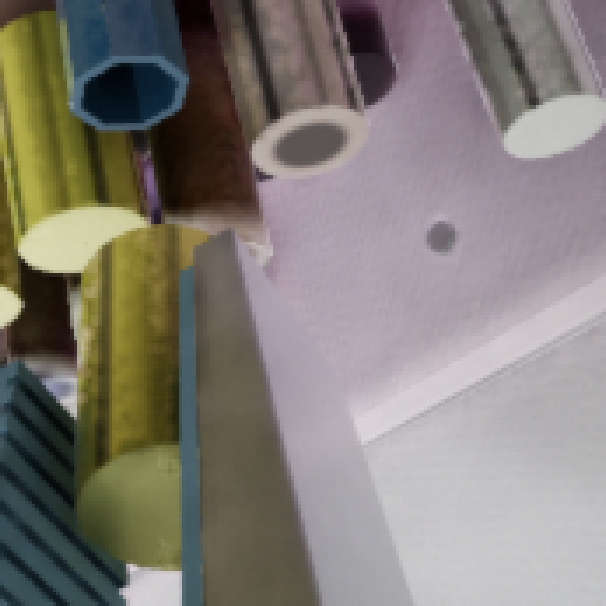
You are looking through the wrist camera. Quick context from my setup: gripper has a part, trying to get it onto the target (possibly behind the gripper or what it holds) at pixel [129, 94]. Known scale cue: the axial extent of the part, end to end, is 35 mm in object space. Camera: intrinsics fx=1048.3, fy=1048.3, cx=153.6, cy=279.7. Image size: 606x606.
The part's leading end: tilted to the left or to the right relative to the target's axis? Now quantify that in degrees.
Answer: Right, 4°
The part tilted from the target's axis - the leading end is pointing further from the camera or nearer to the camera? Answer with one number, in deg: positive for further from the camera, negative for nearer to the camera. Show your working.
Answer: If it were straight, the part would be seen about 62° from end-on
It's seen about 40° from end-on
Its back end leans 62 - 40 = 22° nearer to the camera, so its leading end points further from the camera
=> 22
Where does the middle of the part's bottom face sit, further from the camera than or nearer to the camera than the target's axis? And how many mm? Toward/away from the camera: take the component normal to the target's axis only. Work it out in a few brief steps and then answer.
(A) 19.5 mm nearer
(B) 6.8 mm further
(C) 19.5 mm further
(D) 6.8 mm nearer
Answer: Leading end at (163, 288), target at (129, 94)
Gap along the axis ≈ 25.9 mm
Pushed straight on, it lands at (135, 125)
Its miss has a component of 31.1 px further from the camera
Scale that way ≈ 4.58 px/mm
Offset = 31.1 / 4.58 = 6.8 mm
=> B
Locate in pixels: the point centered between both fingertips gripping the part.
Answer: (149, 396)
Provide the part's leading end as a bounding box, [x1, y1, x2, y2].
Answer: [79, 221, 245, 349]
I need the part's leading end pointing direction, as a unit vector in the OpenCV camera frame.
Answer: [-0.03, -0.63, 0.77]
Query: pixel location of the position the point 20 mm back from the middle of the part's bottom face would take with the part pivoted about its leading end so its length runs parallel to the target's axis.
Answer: (188, 437)
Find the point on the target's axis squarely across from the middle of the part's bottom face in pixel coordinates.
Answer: (157, 263)
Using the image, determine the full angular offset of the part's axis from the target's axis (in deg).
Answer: 23°
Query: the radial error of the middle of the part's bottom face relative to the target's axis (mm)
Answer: 6.8 mm
